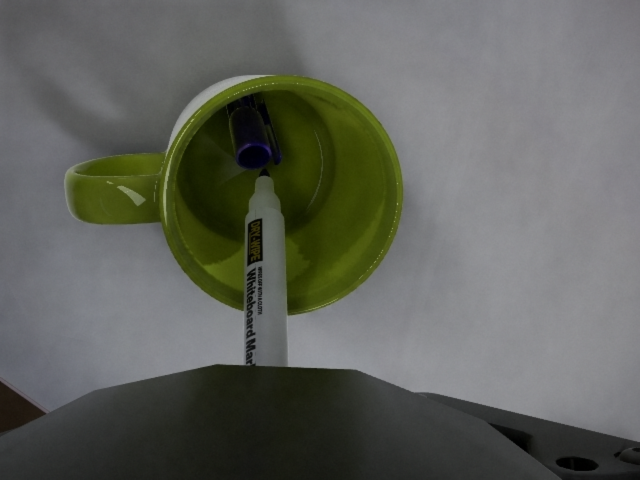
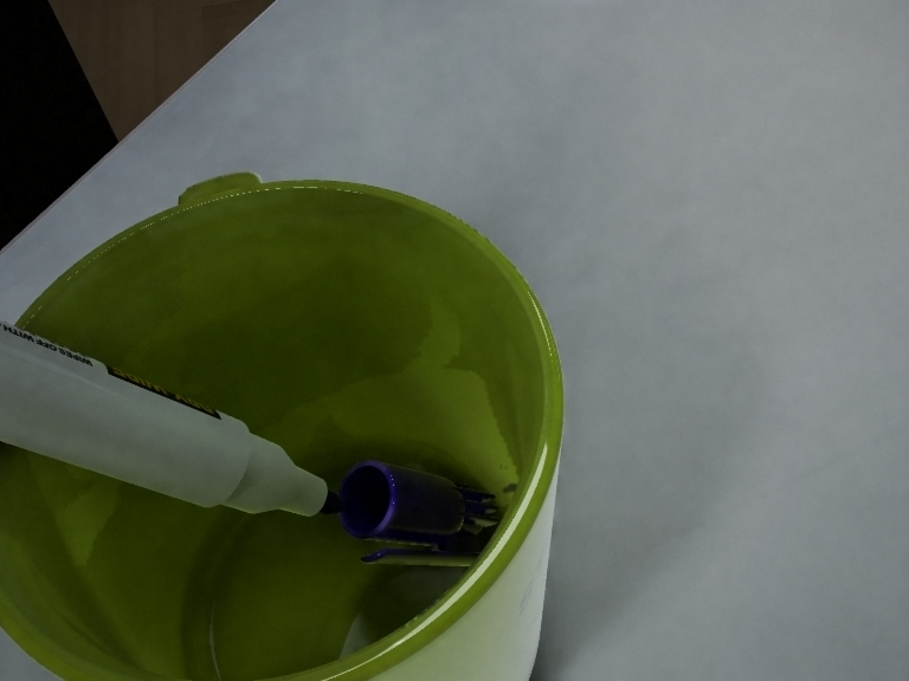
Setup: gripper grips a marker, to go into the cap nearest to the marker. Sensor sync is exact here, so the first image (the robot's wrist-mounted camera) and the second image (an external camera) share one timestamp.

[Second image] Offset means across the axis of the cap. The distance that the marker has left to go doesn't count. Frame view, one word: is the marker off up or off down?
down

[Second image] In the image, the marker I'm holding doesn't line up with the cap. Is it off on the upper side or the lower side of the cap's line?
lower

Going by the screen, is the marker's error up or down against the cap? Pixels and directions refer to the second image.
The error is down on the screen.

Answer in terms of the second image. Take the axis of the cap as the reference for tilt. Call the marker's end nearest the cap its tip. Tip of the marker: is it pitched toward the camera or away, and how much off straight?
Toward, 4°

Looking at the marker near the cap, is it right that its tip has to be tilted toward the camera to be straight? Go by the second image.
No

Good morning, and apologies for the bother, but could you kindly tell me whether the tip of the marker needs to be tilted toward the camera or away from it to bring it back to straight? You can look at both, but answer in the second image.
Away

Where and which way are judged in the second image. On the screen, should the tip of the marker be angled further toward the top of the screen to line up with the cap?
Yes

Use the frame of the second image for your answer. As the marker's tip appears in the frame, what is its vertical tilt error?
Tip tilted down

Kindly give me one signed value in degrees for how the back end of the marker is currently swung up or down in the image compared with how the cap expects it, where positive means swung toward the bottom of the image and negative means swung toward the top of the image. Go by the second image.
-9°

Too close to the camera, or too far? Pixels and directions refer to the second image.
Too close.

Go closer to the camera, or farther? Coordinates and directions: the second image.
Farther.

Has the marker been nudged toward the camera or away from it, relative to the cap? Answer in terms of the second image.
Toward it
